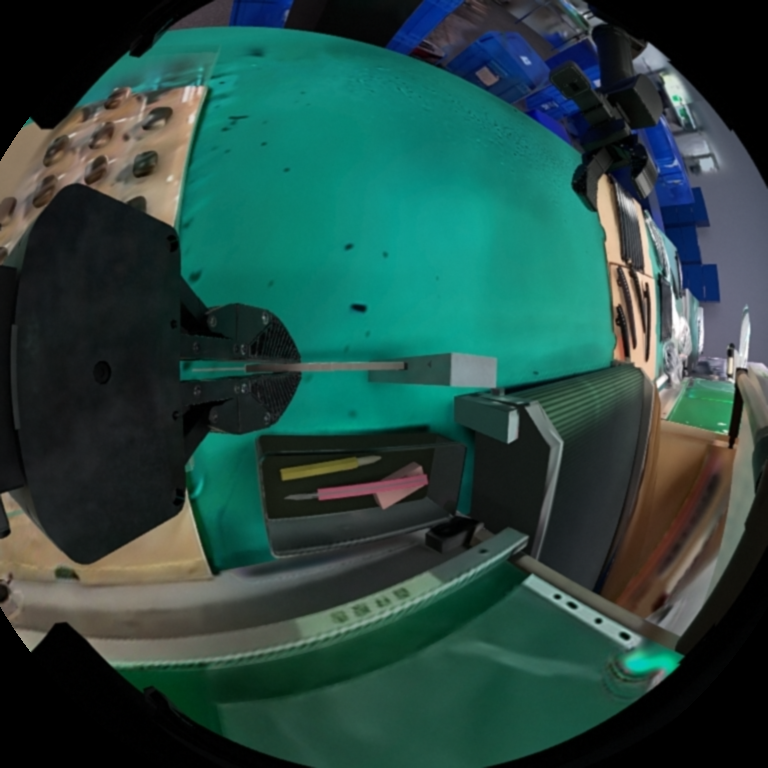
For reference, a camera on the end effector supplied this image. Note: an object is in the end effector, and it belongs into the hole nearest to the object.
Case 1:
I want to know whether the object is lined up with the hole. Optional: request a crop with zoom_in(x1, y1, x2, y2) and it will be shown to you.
zoom_in(330, 320, 440, 430)
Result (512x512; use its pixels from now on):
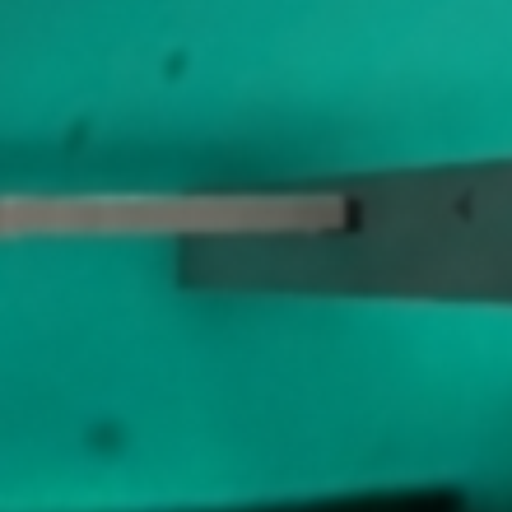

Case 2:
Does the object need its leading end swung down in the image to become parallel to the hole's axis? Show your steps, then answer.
Leading end at (324, 212)
30 mm back along its center line: (150, 214)
If it were straight, that would be at (151, 200)
The difference has a component of 13.1 px down in the image
At about 6.64 px/mm, that's 13.1 / 6.64 = 2.0 mm
Its rear end leans asin(2.0 / 30) = 4° that way, so its leading end points up in the image
Final answer: Yes

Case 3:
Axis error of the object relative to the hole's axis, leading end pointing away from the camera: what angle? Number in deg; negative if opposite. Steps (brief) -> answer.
Leading end at (324, 212)
30 mm back along its center line: (150, 214)
If it were straight, that would be at (151, 200)
The difference has a component of 0.9 px away from the camera
At about 2.58 px/mm, that's 0.9 / 2.58 = 0.3 mm
Its rear end leans asin(0.3 / 30) = 1° that way, so its leading end points toward the camera
Final answer: -1

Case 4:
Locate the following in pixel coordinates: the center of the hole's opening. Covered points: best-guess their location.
(334, 213)

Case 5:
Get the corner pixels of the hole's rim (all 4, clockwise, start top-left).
(309, 194), (362, 190), (361, 232), (308, 234)

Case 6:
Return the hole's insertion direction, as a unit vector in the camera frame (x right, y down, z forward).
[0.89, 0.03, 0.45]

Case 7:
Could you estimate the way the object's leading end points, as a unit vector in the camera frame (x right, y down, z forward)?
[0.90, -0.03, 0.44]

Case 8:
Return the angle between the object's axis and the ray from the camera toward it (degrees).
61

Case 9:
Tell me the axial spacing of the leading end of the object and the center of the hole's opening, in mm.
3.3

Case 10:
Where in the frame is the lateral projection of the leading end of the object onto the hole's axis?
(316, 211)
